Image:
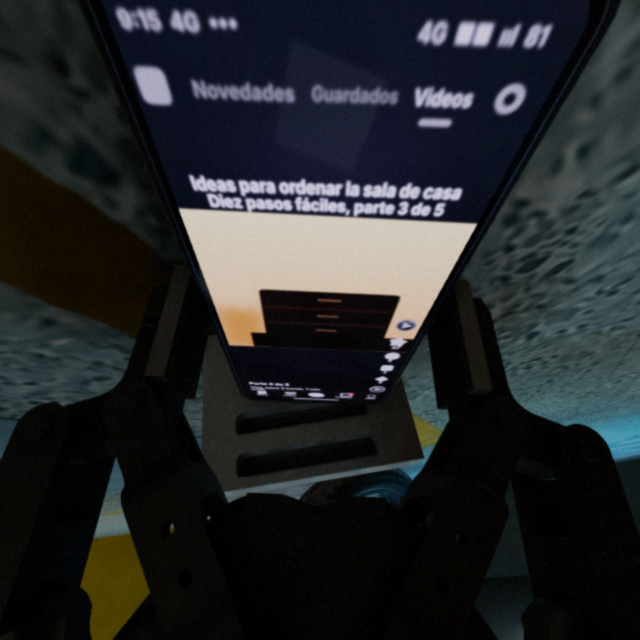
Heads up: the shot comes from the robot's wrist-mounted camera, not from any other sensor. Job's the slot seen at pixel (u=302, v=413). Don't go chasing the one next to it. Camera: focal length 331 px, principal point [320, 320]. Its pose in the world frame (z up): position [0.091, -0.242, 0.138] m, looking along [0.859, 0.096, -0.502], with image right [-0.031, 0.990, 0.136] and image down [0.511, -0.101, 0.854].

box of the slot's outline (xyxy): [235, 393, 370, 435]
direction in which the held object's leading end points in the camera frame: [-0.05, 0.56, 0.83]
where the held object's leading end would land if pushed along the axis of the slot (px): [315, 402]

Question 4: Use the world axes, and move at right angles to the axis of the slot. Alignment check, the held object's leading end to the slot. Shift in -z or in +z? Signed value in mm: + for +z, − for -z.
+5.4

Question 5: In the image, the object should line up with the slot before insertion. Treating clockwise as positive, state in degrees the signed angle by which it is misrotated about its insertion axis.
+10°

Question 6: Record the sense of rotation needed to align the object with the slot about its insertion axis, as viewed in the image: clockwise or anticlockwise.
anticlockwise

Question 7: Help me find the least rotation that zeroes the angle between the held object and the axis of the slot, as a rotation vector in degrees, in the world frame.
[0, 3, 6]

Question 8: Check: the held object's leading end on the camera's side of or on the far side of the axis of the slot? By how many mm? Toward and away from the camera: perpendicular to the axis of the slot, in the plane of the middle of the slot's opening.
far side, 3.9 mm

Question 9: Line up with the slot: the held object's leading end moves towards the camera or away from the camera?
towards
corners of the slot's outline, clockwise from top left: [235, 414], [366, 393], [370, 413], [235, 435]

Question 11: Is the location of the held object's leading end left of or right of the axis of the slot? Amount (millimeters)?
right, 9.1 mm

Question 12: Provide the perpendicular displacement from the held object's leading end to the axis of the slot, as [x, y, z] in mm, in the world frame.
[0.7, -8.3, 5.4]
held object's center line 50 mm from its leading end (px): [317, 351]

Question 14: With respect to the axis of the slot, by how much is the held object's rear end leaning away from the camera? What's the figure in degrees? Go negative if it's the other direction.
+2

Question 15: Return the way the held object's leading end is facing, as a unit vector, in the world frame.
[1.00, -0.02, 0.05]
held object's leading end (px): [313, 395]
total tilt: 7°
